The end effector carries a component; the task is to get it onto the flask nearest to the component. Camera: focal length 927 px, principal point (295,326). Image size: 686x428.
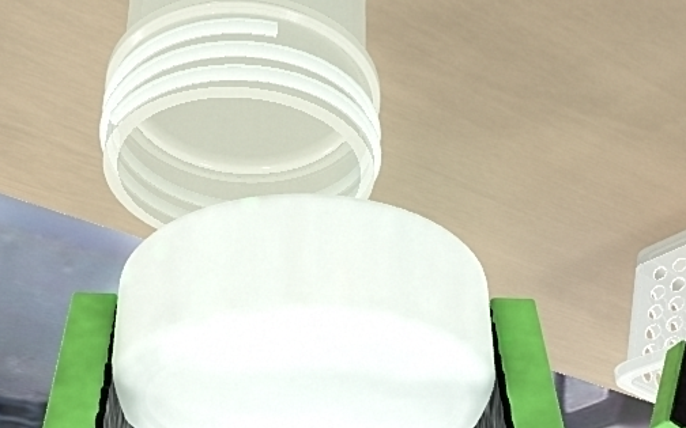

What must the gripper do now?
Move the component 11 mm left and 5 mm away from the camera. Then guide it straight on.
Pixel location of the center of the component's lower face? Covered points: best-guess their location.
(303,296)
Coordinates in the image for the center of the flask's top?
(237,177)
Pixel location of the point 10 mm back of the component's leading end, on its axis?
(302,356)
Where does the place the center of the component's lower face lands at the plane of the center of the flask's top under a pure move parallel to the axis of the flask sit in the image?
(305,160)
